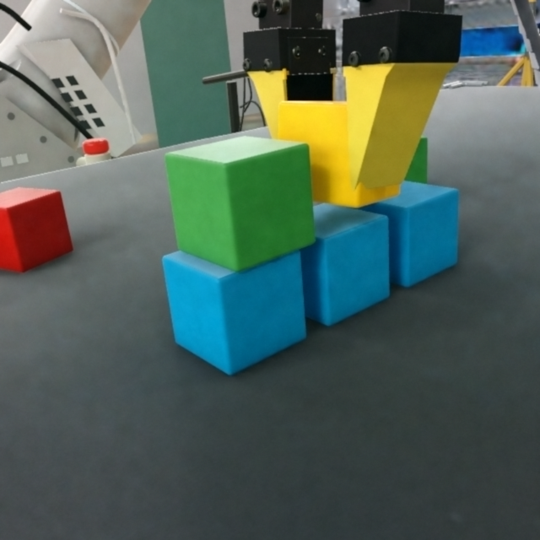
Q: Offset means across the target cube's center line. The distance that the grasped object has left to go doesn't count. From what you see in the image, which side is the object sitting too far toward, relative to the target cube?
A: The right

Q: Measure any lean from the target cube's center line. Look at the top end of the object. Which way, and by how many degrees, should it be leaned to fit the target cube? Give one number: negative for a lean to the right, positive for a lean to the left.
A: +6°

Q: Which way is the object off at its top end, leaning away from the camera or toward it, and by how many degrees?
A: Away from the camera, 6°
